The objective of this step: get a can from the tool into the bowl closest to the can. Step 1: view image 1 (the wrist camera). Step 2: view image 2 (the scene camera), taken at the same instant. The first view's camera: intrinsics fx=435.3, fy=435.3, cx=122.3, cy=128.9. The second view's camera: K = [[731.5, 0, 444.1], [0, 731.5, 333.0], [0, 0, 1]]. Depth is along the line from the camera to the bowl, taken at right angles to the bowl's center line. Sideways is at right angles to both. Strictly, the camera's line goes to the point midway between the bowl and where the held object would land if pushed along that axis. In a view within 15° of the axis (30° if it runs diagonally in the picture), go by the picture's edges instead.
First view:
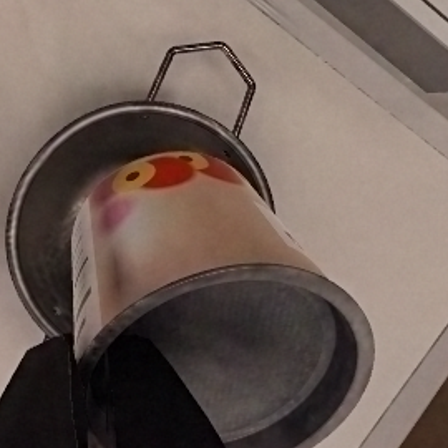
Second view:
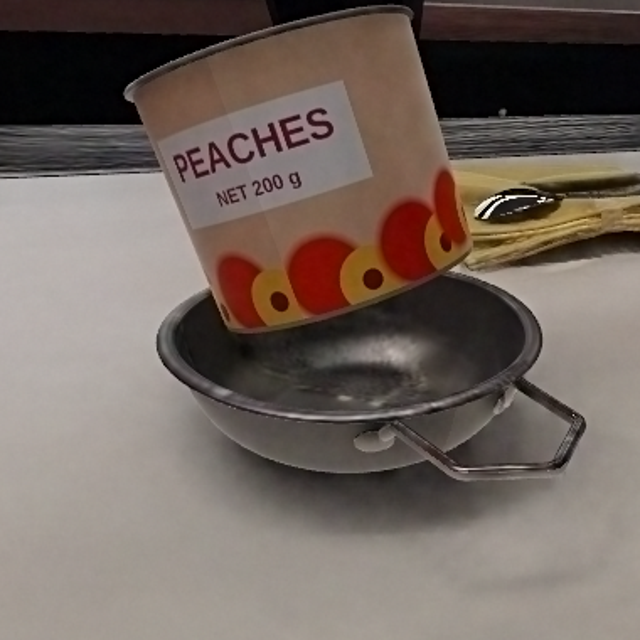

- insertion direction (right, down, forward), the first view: [-0.08, -0.03, 1.00]
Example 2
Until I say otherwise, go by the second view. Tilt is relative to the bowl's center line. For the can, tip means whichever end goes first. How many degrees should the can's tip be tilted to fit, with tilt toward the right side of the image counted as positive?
-17.9°
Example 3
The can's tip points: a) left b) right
b
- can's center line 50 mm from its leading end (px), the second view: (281, 78)
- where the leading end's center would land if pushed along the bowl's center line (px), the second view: (352, 331)
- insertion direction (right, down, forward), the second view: [-0.04, 0.91, 0.42]
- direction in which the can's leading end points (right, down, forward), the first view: [-0.13, -0.37, 0.92]
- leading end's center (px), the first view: (168, 237)
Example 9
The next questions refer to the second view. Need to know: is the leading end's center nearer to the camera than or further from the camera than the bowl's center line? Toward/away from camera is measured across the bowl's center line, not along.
nearer
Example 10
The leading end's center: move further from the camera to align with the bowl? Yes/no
yes
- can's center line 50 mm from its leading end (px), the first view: (217, 370)
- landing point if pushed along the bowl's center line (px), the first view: (161, 227)
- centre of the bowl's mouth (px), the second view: (355, 320)
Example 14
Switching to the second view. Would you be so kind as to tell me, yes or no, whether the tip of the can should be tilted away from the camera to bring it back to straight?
Yes
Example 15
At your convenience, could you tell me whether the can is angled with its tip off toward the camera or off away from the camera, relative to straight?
Toward
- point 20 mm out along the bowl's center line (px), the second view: (354, 248)
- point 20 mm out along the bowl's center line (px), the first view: (152, 255)
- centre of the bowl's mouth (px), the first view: (144, 237)
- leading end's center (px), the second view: (351, 282)
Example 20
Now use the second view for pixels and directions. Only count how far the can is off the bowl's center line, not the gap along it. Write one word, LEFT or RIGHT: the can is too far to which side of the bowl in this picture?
LEFT
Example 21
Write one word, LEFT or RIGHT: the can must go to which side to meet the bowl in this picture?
RIGHT
